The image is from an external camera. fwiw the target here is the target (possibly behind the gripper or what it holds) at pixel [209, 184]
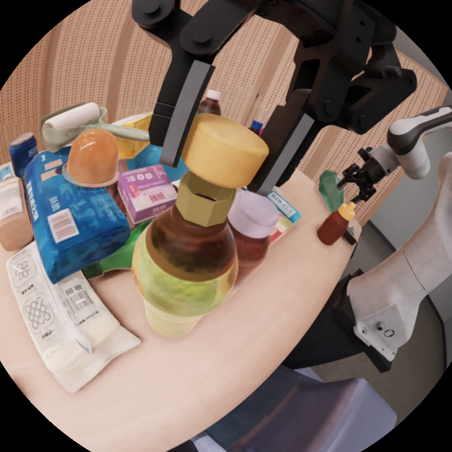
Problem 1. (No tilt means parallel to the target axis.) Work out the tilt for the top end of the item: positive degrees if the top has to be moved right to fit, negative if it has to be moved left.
-7°
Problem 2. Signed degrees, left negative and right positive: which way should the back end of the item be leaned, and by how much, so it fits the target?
-7°
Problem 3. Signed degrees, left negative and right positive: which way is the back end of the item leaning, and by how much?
+7°
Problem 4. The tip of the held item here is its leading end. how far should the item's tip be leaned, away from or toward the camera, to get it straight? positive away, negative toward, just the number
-2°
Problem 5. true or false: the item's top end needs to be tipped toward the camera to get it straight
false
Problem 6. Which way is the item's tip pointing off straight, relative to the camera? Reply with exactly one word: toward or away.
away
